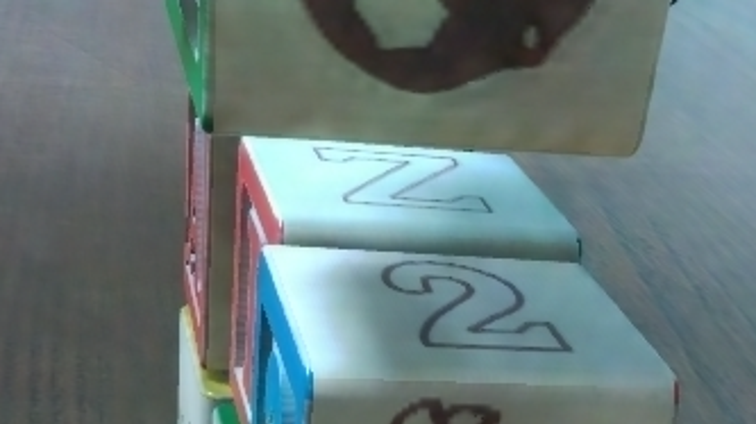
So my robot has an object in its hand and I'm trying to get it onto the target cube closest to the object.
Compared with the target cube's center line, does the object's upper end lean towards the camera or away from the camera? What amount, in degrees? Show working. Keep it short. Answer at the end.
If it were straight, the object would be seen about 78° from end-on
It's seen about 73° from end-on
Its upper end leans 78 - 73 = 5° towards the camera, so its leading end points away from the camera
Answer: Towards, 5°

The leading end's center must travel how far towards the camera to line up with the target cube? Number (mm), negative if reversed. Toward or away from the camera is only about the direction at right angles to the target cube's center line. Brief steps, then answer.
Leading end at (387, 83), target cube at (460, 305)
Gap along the axis ≈ 17.1 mm
Pushed straight on, it lands at (368, 300)
Its miss has a component of 7.7 px towards the camera
Scale that way ≈ 4.19 px/mm
Offset = 7.7 / 4.19 = 1.8 mm
Answer: -1.8

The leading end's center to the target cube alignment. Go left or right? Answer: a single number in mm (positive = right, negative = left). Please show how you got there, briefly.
Leading end at (387, 83), target cube at (460, 305)
Gap along the axis ≈ 17.1 mm
Pushed straight on, it lands at (368, 300)
Its miss has a component of 92.3 px left
Scale that way ≈ 12.19 px/mm
Offset = 92.3 / 12.19 = 7.6 mm
Answer: 7.6

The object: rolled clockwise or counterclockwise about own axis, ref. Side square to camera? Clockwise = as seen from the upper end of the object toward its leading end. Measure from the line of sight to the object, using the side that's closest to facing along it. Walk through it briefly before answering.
Across its leading end, its midline runs from (181, 68) to (577, 96)
Square to the camera, that would run from (182, 53) to (585, 111)
So it's rolled about 13° counterclockwise
Answer: Counterclockwise

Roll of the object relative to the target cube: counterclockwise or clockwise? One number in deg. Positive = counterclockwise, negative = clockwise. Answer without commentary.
1

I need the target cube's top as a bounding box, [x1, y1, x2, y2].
[257, 236, 687, 381]

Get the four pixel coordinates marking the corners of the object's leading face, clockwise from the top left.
(163, 6), (526, 36), (638, 169), (202, 145)

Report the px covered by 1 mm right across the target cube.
12.0

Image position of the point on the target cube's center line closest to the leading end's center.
(486, 92)
